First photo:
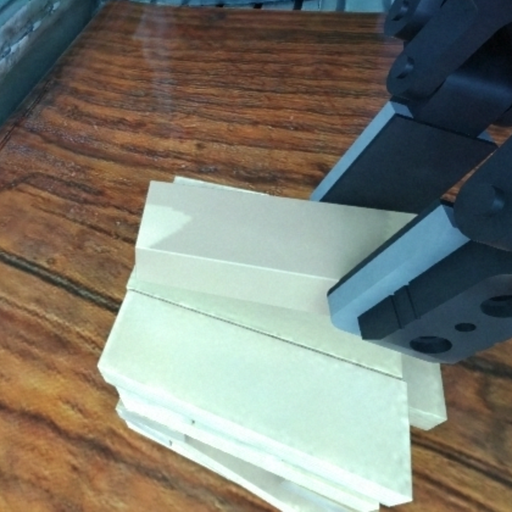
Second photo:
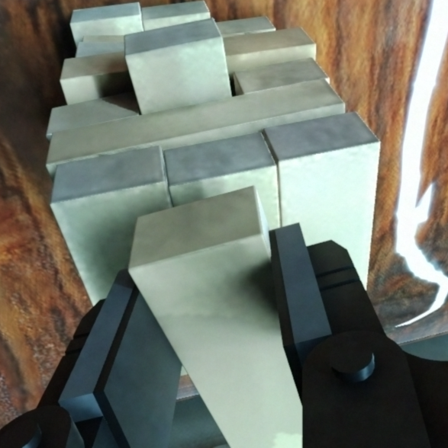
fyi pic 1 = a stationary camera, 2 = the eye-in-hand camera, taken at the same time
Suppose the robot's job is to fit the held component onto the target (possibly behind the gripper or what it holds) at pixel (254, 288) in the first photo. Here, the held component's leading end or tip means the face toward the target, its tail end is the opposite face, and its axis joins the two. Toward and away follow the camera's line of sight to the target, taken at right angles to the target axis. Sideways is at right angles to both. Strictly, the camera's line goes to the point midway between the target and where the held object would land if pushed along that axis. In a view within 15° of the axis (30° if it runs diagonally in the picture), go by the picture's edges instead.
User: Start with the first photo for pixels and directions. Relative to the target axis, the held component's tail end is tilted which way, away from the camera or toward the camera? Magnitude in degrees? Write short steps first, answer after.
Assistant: Leading end at x=278, y=266
10 mm back along its center line: x=286, y=244
If it were straight, that would be at x=283, y=247
The difference has a component of 4.2 px away from the camera
At about 3.26 px/mm, that's 4.2 / 3.26 = 1.3 mm
Its tail end leans asin(1.3 / 10) = 7° that way, so its leading end points toward the camera
Answer: 7° away
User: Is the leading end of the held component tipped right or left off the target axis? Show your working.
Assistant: Leading end at x=278, y=266
10 mm back along its center line: x=286, y=244
If it were straight, that would be at x=283, y=247
The difference has a component of 2.5 px right
At about 4.34 px/mm, that's 2.5 / 4.34 = 0.6 mm
Its tail end leans asin(0.6 / 10) = 3° that way, so its leading end points left
Answer: Left
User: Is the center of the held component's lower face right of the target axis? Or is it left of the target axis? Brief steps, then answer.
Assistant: Leading end at x=278, y=266, target at x=254, y=288
Gap along the axis ≈ 14.1 mm
Pushed straight on, it lands at x=271, y=290
Its miss has a component of 17.1 px right
Scale that way ≈ 3.69 px/mm
Offset = 17.1 / 3.69 = 4.6 mm
Answer: Right
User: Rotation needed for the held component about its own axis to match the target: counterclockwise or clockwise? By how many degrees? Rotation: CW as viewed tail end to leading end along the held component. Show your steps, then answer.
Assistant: Across its leading end, its midline runs from x=143, y=244 to x=434, y=292
Matched to the target, that would run from x=148, y=227 to x=441, y=316
So it's rolled about 10° counterclockwise
Answer: 10° clockwise
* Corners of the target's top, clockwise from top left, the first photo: x=150, y=224, x=401, y=288, x=405, y=380, x=124, y=287
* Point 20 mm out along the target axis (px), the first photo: x=261, y=253
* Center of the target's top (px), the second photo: x=238, y=284
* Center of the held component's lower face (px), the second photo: x=245, y=318
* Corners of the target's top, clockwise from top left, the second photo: x=165, y=186, x=278, y=163, x=288, y=353, x=209, y=373
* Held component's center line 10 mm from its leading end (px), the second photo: x=248, y=355
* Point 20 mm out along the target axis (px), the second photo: x=255, y=350
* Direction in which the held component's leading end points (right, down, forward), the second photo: [-0.08, -0.53, 0.85]
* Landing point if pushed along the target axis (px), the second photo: x=233, y=273
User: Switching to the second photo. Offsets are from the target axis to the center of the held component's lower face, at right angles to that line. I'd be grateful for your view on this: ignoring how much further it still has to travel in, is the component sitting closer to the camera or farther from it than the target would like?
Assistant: closer
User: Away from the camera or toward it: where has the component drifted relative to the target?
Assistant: Toward it
